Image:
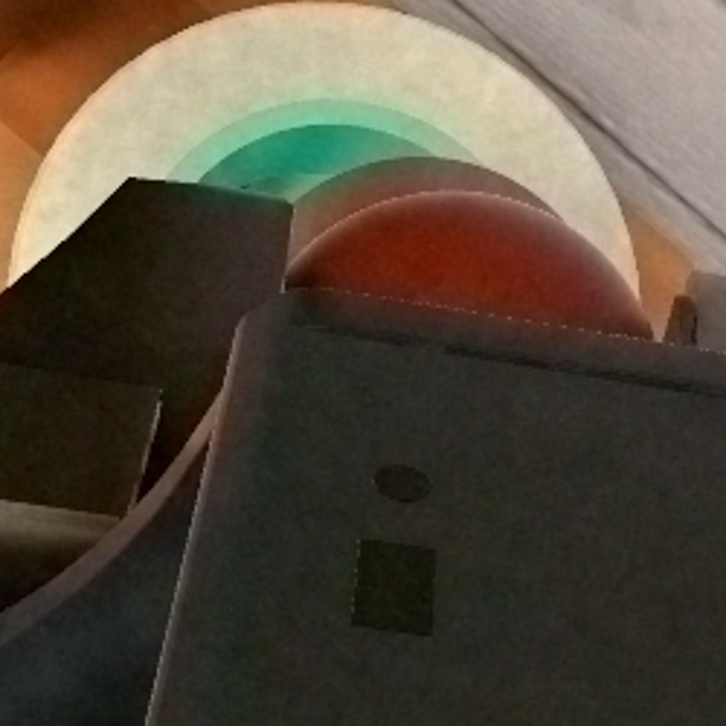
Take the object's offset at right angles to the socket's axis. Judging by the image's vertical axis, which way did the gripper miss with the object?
Down
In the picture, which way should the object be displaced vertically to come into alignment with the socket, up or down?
Up
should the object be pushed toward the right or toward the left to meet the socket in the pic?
toward the left
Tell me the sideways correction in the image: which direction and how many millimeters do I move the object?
Left, 5.0 mm
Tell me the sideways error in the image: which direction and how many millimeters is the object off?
Right, 5.0 mm
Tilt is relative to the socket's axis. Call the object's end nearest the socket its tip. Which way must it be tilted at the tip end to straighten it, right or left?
left
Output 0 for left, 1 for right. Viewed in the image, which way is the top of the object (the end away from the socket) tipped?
0
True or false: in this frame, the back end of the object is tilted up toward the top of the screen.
False
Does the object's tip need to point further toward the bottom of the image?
Yes
